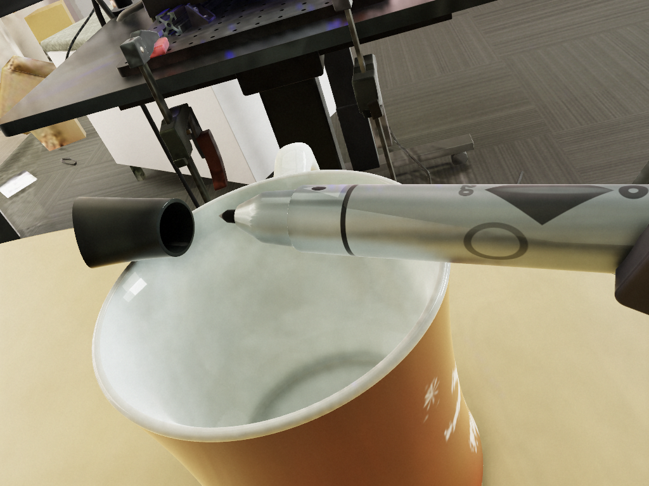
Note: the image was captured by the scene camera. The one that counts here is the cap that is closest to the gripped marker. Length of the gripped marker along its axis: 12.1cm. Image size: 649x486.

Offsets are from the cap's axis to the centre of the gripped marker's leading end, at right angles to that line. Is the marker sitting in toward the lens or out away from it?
in
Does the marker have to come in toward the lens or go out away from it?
out
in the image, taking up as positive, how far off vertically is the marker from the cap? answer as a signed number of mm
+3.3 mm
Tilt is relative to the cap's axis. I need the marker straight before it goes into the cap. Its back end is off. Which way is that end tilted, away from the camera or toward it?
Toward the camera.
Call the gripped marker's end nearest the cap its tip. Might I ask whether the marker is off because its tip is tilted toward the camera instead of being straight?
No
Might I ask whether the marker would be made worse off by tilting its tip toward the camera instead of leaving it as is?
No
